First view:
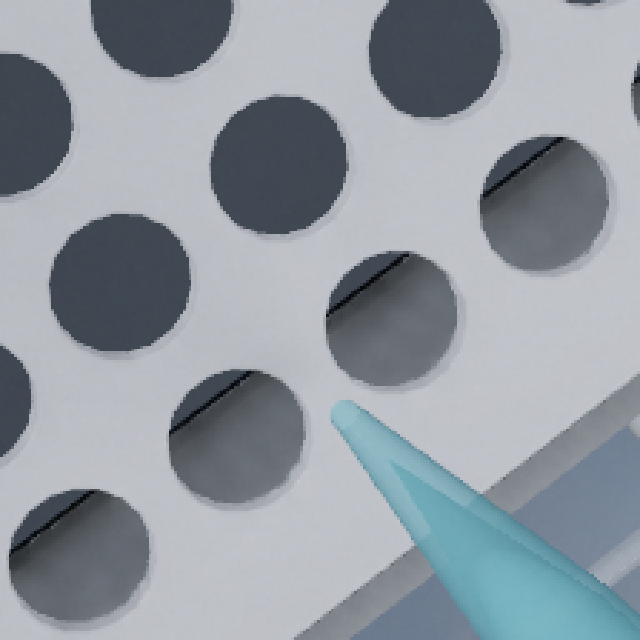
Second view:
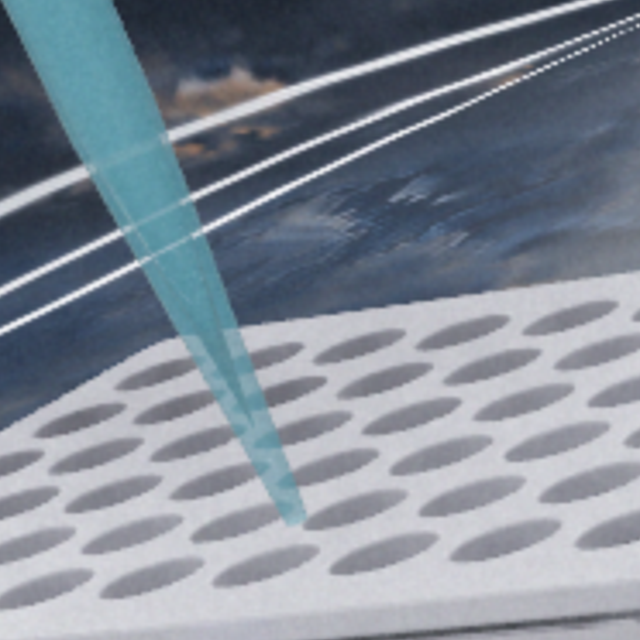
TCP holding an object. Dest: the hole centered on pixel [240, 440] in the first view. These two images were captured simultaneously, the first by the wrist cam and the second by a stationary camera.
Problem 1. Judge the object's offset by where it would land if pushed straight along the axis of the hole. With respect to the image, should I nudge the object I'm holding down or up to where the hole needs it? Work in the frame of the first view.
down
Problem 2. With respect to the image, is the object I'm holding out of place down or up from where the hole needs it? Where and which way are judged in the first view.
up
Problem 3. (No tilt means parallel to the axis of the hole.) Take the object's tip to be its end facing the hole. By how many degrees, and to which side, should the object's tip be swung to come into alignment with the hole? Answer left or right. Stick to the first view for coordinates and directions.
7 degrees, right
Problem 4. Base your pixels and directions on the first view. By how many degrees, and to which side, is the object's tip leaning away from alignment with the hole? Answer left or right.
7 degrees, left
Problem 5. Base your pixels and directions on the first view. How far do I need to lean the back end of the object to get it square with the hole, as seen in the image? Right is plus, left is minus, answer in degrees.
-7°
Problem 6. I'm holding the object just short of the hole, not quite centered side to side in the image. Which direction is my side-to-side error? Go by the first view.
Rightward.
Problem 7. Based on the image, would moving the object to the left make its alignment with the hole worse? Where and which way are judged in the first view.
No
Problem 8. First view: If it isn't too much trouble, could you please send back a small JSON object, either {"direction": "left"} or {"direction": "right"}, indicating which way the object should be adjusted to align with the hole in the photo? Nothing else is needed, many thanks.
{"direction": "left"}
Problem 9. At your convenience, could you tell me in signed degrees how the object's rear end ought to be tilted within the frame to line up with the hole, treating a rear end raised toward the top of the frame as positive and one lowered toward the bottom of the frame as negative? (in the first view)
+8°
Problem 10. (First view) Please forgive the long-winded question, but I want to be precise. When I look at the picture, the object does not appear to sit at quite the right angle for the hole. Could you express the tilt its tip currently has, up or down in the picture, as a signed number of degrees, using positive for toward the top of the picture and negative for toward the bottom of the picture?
+8°
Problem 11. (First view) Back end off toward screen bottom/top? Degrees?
Toward screen bottom, 8°
